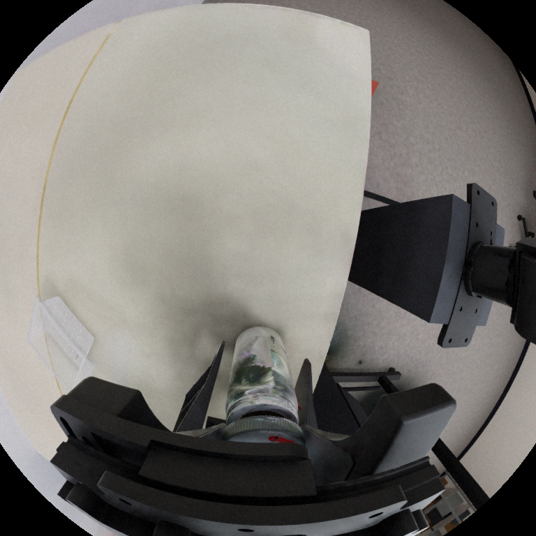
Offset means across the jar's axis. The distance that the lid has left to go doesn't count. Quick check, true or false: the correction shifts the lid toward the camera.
True
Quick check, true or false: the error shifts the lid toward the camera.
False
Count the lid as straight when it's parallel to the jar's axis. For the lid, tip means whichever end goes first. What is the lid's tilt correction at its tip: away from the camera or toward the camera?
The tip needs 2° away from the camera.
